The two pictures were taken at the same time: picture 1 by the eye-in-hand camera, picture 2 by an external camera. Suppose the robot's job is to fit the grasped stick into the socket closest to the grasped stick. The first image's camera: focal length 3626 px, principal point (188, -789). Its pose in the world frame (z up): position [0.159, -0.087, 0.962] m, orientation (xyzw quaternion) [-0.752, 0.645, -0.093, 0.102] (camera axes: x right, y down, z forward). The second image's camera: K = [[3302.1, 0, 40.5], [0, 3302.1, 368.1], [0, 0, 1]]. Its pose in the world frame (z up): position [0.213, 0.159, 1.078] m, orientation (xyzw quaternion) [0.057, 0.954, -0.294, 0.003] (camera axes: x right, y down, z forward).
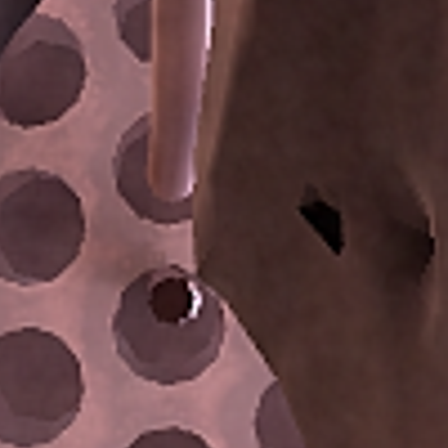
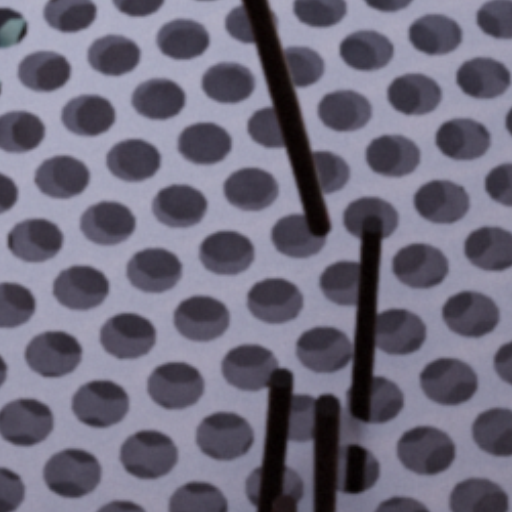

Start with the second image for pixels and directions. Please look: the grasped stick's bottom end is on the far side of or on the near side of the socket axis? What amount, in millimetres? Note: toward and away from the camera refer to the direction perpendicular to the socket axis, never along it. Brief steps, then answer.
Leading end at (320, 227), socket at (299, 417)
Gap along the axis ≈ 43.6 mm
Pushed straight in, it lands at (310, 415)
Its miss has a component of 3.0 px to the far side
Scale that way ≈ 6.05 px/mm
Offset = 3.0 / 6.05 = 0.5 mm
Final answer: far side, 0.5 mm
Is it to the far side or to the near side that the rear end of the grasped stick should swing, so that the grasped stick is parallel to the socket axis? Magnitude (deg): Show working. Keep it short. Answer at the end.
Leading end at (320, 227)
30 mm back along its center line: (278, 98)
If it were straight, that would be at (328, 78)
The difference has a component of 18.2 px to the near side
At about 6.52 px/mm, that's 18.2 / 6.52 = 2.8 mm
Its rear end leans asin(2.8 / 30) = 5° that way, so its leading end points to the far side
Final answer: far side, 5°
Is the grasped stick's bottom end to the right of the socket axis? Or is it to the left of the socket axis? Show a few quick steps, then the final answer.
Leading end at (320, 227), socket at (299, 417)
Gap along the axis ≈ 43.6 mm
Pushed straight in, it lands at (310, 415)
Its miss has a component of 10.8 px right
Scale that way ≈ 7.26 px/mm
Offset = 10.8 / 7.26 = 1.5 mm
Final answer: right
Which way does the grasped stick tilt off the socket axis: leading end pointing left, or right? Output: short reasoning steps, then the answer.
Leading end at (320, 227)
30 mm back along its center line: (278, 98)
If it were straight, that would be at (328, 78)
The difference has a component of 48.5 px left
At about 8.38 px/mm, that's 48.5 / 8.38 = 5.8 mm
Its rear end leans asin(5.8 / 30) = 11° that way, so its leading end points right
Final answer: right
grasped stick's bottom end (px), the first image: (171, 178)
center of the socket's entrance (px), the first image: (169, 166)
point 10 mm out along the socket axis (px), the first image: (170, 163)
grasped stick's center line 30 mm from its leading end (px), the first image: (161, 42)
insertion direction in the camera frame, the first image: [-0.01, 0.27, 0.96]
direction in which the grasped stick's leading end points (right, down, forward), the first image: [0.01, 0.47, 0.88]
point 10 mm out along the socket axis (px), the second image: (301, 377)
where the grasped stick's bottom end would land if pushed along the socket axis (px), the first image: (169, 189)
